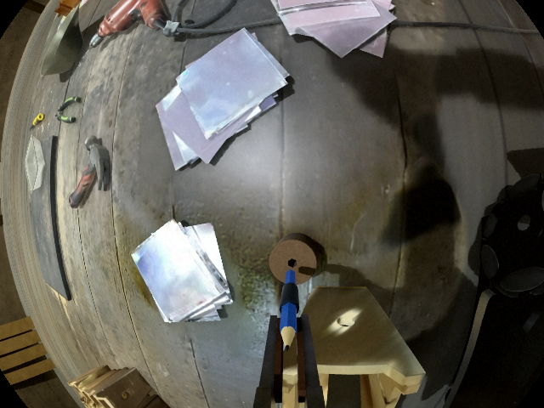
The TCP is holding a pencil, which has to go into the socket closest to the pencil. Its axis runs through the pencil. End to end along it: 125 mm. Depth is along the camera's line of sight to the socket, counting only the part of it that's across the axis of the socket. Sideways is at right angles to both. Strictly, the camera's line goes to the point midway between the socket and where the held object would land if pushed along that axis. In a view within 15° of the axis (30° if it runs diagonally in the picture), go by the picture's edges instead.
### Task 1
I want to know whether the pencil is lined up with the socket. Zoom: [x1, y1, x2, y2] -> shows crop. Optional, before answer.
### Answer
[250, 230, 350, 330]
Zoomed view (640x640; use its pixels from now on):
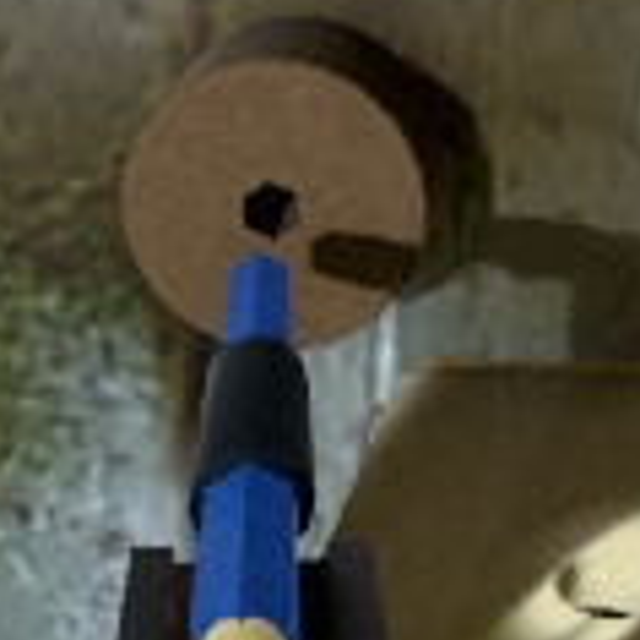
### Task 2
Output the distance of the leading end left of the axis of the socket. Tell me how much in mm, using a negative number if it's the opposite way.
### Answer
-2.9
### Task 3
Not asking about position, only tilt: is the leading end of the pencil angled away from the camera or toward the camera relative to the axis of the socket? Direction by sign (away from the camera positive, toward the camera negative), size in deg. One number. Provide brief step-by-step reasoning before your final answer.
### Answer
If it were straight, the pencil would be seen about 24° from end-on
It's seen about 15° from end-on
Its rear end leans 24 - 15 = 9° toward the camera, so its leading end points away from the camera
Answer: 9
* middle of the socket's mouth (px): (271, 210)
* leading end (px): (260, 281)
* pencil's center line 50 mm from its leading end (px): (256, 396)
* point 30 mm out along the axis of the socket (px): (239, 278)
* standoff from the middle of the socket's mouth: 25.3 mm
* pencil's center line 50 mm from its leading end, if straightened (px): (191, 440)
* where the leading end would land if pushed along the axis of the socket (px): (284, 223)
